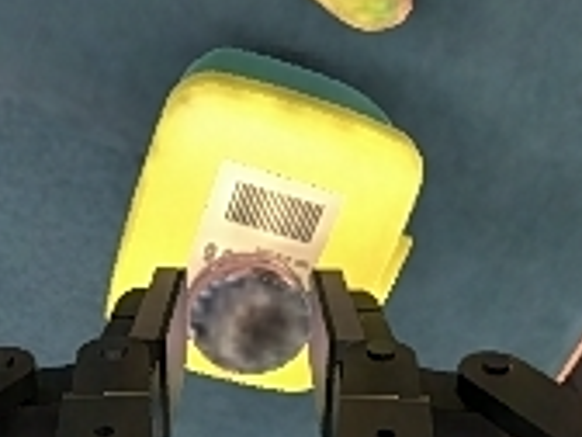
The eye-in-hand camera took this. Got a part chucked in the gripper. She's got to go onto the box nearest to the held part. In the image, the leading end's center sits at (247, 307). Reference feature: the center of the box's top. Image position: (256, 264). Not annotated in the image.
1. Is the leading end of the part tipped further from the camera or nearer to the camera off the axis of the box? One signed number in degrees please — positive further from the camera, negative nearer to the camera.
5

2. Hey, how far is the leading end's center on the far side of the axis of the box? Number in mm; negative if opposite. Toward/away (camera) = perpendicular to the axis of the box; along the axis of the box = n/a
-6.3

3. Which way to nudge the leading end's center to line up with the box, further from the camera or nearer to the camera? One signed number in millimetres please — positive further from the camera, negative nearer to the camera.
6.3
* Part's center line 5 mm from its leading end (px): (247, 318)
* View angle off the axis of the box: 31°
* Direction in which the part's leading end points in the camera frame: [0.03, -0.30, 0.95]
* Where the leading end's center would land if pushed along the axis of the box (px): (247, 244)
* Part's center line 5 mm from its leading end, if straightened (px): (247, 319)
